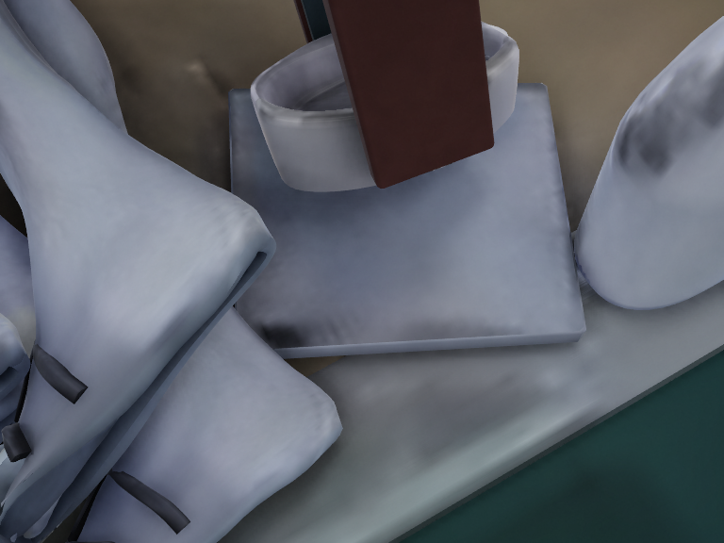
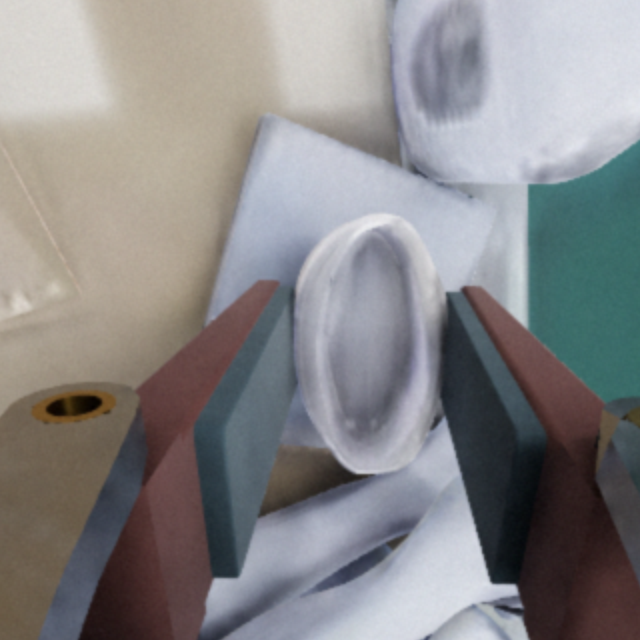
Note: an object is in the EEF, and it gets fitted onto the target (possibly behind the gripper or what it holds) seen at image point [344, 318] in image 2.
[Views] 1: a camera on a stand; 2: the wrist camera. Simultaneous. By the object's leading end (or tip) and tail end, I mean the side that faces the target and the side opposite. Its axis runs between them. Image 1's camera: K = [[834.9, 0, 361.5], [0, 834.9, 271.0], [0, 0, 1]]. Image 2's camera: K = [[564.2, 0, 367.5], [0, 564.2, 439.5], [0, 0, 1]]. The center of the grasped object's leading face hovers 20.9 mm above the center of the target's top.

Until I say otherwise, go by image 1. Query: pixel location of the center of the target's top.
[393, 201]
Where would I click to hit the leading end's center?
[392, 127]
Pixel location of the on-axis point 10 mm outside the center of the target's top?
[392, 176]
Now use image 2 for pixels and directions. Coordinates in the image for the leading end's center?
[360, 334]
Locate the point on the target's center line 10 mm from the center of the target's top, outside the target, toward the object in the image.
[358, 328]
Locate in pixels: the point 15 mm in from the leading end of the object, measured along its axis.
[373, 355]
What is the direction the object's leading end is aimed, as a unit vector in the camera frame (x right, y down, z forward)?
[-0.18, -0.43, 0.88]
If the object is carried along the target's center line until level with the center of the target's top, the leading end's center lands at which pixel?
[328, 313]
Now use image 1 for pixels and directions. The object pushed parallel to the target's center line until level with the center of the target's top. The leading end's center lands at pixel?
[393, 183]
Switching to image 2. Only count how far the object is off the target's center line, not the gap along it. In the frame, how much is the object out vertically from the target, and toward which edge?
1.6 mm, toward the top edge
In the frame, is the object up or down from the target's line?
It's up from the line in the frame.
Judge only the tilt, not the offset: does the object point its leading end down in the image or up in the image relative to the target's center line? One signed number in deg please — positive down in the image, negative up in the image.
-1
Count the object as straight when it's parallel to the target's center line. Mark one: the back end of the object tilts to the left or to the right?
left
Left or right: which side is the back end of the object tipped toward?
Left
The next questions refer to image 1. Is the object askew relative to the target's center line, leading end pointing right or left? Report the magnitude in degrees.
right, 5 deg
